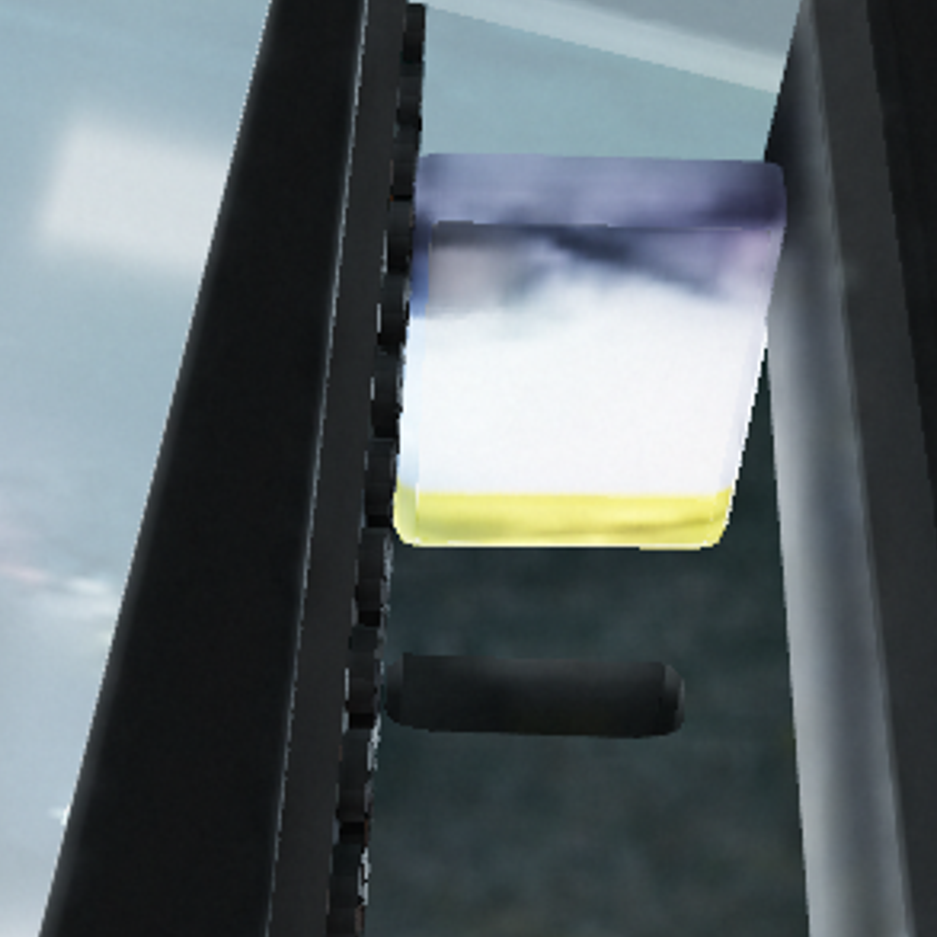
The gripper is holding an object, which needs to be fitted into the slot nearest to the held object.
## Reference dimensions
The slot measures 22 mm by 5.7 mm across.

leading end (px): (558,523)
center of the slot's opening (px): (535,696)
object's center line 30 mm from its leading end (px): (598,213)
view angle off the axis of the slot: 30°
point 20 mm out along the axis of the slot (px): (558,533)
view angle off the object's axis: 32°
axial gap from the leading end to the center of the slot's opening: 26.1 mm
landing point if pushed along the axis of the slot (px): (527,741)
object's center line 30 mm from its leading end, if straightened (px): (604,201)
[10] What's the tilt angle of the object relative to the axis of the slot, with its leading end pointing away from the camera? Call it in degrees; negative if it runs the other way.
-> 2
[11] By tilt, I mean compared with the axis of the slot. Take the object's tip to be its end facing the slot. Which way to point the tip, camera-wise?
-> Toward the camera.
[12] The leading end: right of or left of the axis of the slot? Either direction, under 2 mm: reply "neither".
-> neither
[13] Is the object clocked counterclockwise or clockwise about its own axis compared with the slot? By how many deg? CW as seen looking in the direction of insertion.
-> counterclockwise, 2°
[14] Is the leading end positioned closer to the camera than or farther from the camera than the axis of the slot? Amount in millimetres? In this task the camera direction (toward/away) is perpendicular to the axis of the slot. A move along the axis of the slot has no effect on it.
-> closer, 3.4 mm
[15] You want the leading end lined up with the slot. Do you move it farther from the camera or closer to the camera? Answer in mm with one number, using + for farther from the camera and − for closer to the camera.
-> 3.4
